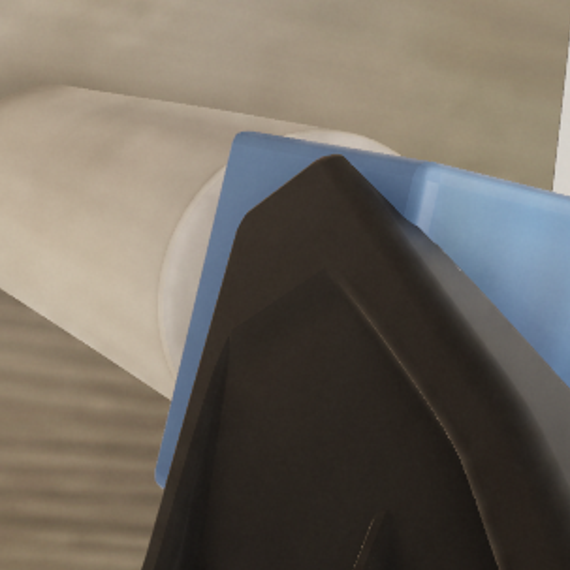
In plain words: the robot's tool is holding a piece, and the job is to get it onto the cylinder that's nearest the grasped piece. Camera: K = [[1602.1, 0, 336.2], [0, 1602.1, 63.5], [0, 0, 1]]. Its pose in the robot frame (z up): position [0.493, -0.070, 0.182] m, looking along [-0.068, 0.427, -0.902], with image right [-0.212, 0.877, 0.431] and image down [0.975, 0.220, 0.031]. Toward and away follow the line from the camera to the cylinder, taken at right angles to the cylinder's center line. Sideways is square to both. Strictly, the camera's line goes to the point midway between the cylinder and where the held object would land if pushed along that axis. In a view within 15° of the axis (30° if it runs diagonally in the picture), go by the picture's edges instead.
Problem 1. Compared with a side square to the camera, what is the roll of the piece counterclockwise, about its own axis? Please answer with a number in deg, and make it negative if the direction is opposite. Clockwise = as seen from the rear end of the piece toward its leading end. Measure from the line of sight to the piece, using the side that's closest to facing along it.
9

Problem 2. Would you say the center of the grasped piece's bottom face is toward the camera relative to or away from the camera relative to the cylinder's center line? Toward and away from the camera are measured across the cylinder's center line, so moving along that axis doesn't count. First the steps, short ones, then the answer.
Leading end at x=360, y=336, cylinder at x=318, y=293
Gap along the axis ≈ 17.6 mm
Pushed straight on, it lands at x=272, y=299
Its miss has a component of 40.2 px toward the camera
Scale that way ≈ 10.06 px/mm
Offset = 40.2 / 10.06 = 4.0 mm
Answer: toward

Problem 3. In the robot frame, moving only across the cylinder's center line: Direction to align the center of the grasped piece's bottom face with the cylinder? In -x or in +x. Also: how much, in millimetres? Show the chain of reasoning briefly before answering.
Move down in the image ≈ -2.0 mm, along [0.98, -0.18, 0.00]
Move away from the camera ≈ 4.0 mm, along [0.18, 0.98, 0.00]
x: -2.0 × 0.98 + 4.0 × 0.18 = -1.2 mm
Answer: -x, 1.2 mm

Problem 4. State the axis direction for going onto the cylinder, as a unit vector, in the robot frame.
[0.00, 0.00, -1.00]

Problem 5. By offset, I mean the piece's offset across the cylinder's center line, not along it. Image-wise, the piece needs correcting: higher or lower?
Higher

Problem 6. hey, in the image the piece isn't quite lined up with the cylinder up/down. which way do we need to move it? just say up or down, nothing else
up

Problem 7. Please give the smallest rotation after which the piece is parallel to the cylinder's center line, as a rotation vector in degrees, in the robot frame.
[1, 0, 0]

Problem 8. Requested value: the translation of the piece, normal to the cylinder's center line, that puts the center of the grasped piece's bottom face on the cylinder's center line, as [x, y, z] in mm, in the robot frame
[-1.3, 4.3, 0.0]

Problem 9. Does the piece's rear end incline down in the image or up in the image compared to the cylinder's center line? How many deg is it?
up, 1°
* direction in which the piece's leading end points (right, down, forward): [-0.45, -0.03, 0.89]
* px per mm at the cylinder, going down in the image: 11.2
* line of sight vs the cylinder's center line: 27°
